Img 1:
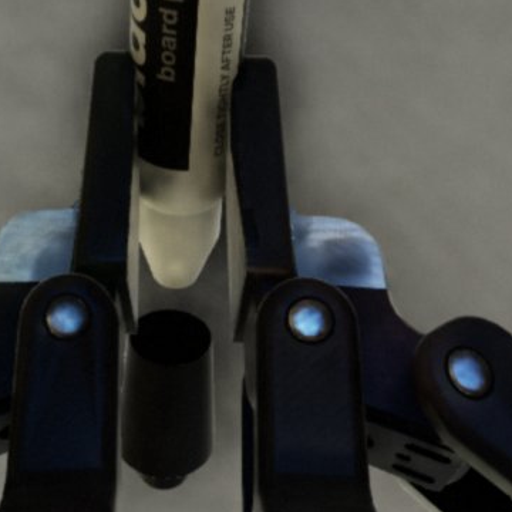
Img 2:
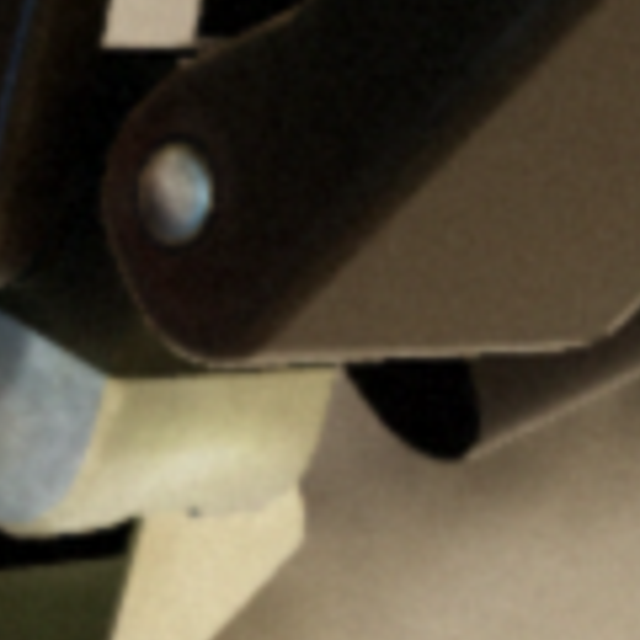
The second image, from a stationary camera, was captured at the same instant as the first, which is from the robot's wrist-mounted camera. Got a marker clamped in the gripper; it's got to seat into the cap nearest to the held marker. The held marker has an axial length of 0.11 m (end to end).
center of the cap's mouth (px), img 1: (170, 338)
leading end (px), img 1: (175, 272)
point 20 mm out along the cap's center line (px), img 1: (175, 241)
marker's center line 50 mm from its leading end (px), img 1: (188, 20)
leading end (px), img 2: (259, 488)
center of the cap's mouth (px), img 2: (401, 347)
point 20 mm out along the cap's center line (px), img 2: (128, 513)
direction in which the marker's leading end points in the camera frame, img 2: [0.80, -0.37, 0.47]
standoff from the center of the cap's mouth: 1.08 cm
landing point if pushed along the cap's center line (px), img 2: (405, 399)
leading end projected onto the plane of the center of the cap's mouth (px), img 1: (172, 322)
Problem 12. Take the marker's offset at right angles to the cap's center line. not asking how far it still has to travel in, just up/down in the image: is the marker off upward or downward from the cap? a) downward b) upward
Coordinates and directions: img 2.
a
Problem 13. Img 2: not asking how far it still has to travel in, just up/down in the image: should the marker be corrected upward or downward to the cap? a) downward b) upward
b
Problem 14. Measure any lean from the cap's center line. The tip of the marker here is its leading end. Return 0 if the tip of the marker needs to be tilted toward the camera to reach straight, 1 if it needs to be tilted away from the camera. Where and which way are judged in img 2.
0
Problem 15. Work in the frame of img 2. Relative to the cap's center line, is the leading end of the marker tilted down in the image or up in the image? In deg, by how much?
down, 5°
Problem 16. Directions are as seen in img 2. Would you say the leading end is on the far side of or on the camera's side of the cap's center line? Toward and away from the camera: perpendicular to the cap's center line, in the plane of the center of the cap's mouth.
far side
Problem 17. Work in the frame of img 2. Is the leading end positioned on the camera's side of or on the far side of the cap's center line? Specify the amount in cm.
far side, 0.32 cm
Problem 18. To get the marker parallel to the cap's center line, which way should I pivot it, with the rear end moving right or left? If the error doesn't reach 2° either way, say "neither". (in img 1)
neither
